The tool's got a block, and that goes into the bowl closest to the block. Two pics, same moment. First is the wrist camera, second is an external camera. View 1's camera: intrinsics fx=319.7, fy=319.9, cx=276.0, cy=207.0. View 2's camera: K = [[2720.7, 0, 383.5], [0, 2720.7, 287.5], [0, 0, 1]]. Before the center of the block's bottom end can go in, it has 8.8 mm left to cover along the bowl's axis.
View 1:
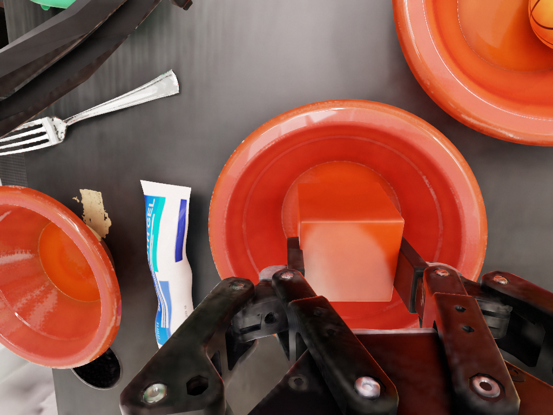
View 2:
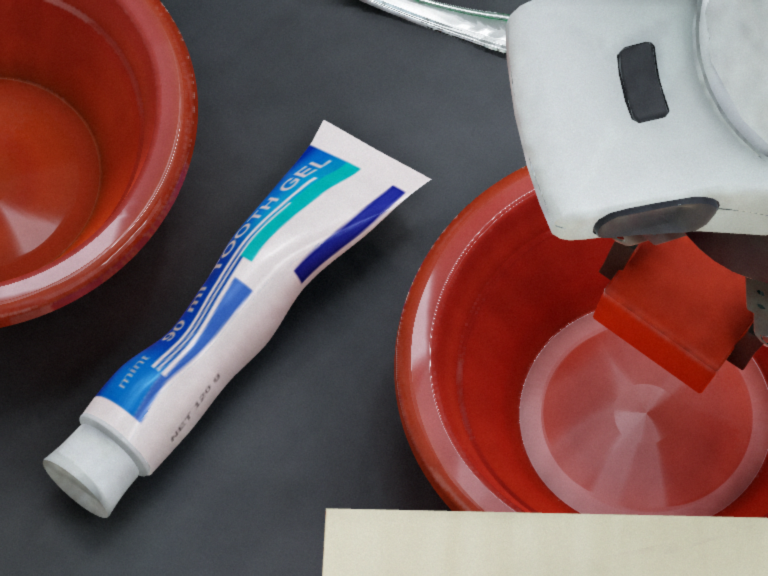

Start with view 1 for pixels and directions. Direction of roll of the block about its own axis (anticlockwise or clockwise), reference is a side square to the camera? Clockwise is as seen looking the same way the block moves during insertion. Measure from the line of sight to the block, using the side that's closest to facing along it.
clockwise
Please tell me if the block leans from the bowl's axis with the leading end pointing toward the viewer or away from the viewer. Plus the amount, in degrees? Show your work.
Leading end at (335, 218)
30 mm back along its center line: (343, 245)
If it were straight, that would be at (331, 235)
The difference has a component of 8.5 px away from the viewer
At about 1.82 px/mm, that's 8.5 / 1.82 = 4.7 mm
Its back end leans asin(4.7 / 30) = 9° that way, so its leading end points toward the viewer
=> 9 deg toward
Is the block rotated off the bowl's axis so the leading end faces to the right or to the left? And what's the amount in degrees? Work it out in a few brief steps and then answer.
Leading end at (335, 218)
30 mm back along its center line: (343, 245)
If it were straight, that would be at (331, 235)
The difference has a component of 13.4 px to the right
At about 1.99 px/mm, that's 13.4 / 1.99 = 6.7 mm
Its back end leans asin(6.7 / 30) = 13° that way, so its leading end points to the left
=> 13 deg left
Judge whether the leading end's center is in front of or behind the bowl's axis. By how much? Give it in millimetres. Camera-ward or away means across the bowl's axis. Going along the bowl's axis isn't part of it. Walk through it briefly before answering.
View 1: leading end at (335, 218), bowl at (334, 243)
View 2: leading end at (684, 303), bowl at (650, 354)
Let g be the gap along the axis, d the offset away from view 1's camera, and s the offset to the right in view 1
s ≈ -2.1 mm
In view 1 it looks -14.9 mm out along the axis: 0.37 g + 0.93 d + 0.01 s = -14.9
In view 2 it looks 19.1 mm out along the axis: 0.44 g - 0.72 d - 0.54 s = 19.1
Solving: g = 8.9 mm, d = -19.5 mm
=> 19.5 mm in front
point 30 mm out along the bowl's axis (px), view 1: (330, 263)
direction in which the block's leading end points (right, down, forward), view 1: [0.03, -0.44, 0.90]
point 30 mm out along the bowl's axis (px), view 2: (654, 316)
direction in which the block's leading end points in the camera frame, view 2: [-0.01, 0.21, 0.98]
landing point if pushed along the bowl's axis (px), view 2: (682, 314)
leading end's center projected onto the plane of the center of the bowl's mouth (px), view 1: (336, 214)
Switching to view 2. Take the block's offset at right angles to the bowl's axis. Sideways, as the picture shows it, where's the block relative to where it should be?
Too far right
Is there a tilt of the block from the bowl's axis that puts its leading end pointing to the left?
yes
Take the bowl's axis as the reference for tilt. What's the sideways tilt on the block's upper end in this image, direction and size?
Right, 5°
